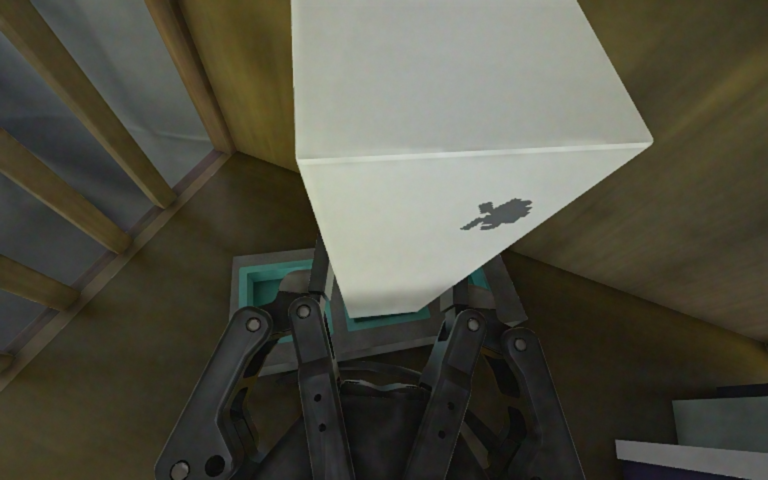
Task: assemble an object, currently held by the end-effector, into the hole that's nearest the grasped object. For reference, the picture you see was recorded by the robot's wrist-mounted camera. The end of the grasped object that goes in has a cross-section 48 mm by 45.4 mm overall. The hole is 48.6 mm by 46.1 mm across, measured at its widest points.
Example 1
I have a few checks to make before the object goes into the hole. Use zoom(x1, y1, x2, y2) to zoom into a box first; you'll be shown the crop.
zoom(200, 0, 610, 410)
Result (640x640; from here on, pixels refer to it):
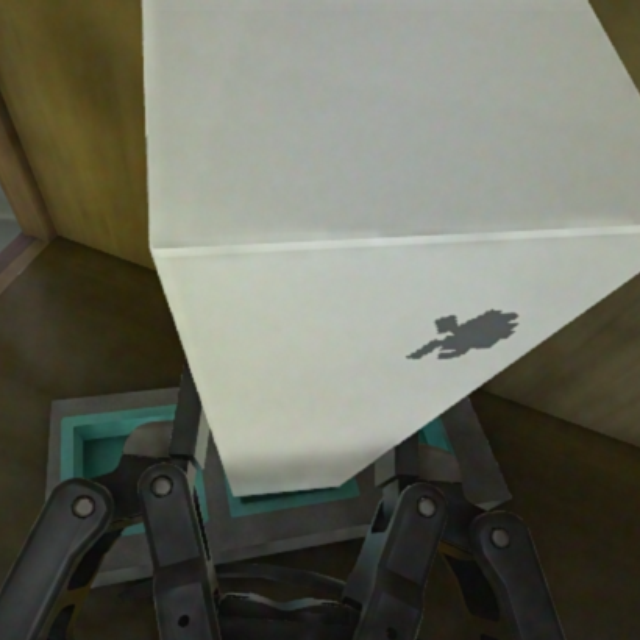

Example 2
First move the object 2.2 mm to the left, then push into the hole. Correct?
Not yet. That move goes the wrong way. Swing the object's back end 10° further from the camera, pivoting on its bottom. Roll it 4° anticlockwise, as seen from its back end. Shift the object 2.2 mm to the right. Then slide it straight in.

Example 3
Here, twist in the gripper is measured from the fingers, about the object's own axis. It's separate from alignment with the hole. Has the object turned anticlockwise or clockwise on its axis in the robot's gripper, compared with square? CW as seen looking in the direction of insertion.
anticlockwise
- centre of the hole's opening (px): (283, 446)
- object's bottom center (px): (280, 440)
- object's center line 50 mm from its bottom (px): (289, 408)
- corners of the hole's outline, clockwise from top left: (224, 408), (322, 396), (346, 487), (238, 504)
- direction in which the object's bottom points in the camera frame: [-0.07, 0.36, 0.93]
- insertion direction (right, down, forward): [-0.12, 0.51, 0.85]
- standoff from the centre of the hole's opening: 5.2 mm
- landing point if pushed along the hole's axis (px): (279, 444)
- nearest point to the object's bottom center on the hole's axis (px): (285, 442)
